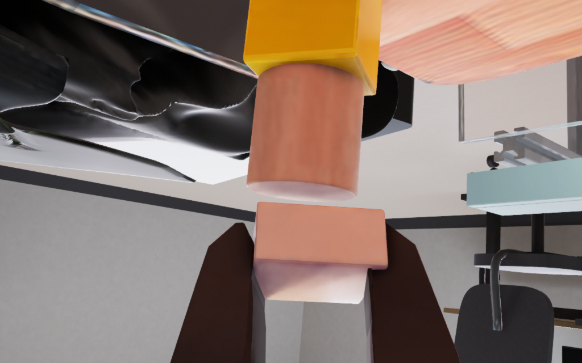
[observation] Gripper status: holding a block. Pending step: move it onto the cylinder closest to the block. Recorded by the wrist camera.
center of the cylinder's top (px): (301, 192)
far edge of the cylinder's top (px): (301, 201)
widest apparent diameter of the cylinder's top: 112 px
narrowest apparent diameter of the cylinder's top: 19 px
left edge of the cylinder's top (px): (245, 188)
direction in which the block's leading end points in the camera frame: [0.02, -0.87, 0.50]
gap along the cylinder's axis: 9 mm
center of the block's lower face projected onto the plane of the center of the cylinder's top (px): (315, 193)
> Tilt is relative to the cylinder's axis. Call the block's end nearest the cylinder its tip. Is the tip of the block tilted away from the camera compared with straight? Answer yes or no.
yes
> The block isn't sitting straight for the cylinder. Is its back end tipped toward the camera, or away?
Toward
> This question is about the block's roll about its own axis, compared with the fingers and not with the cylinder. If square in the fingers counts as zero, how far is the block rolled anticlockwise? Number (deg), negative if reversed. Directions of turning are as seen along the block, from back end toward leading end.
-10.7
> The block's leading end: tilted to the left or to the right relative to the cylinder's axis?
left
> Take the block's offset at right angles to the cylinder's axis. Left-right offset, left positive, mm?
-4 mm
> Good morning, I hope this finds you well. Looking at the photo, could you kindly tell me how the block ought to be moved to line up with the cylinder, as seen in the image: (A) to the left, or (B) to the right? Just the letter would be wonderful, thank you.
A
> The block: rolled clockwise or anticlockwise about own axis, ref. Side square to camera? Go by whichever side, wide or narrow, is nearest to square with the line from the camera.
clockwise
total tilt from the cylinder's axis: 19.5°
